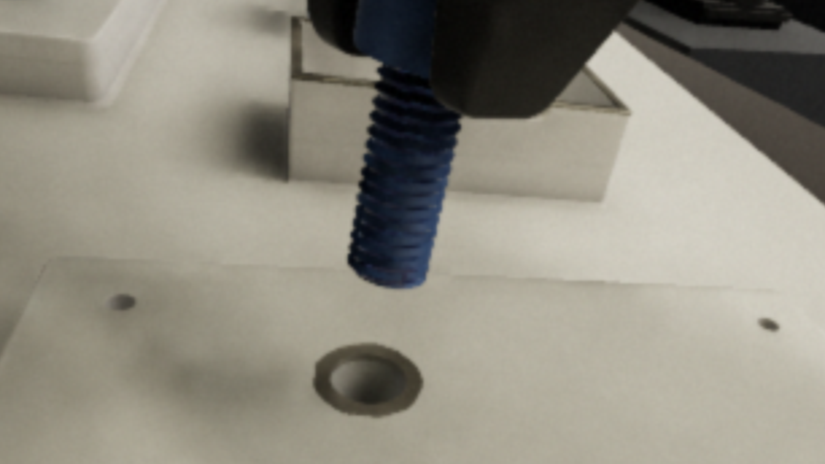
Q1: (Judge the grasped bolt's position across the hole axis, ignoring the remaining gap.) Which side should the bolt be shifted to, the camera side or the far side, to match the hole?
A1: The far side, 1.6 mm.
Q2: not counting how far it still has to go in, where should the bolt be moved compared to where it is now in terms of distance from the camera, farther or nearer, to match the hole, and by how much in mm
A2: farther, 1.6 mm
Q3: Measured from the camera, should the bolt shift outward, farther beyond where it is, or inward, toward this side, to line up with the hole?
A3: Outward
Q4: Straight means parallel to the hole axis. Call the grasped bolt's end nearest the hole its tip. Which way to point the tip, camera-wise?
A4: Away from the camera.
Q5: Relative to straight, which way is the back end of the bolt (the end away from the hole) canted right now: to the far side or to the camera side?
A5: Far side
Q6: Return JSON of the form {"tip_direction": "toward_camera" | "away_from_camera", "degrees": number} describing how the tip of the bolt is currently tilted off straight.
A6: {"tip_direction": "toward_camera", "degrees": 4}
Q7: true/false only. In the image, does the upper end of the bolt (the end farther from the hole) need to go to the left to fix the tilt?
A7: true
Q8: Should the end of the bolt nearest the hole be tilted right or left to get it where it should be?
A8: right
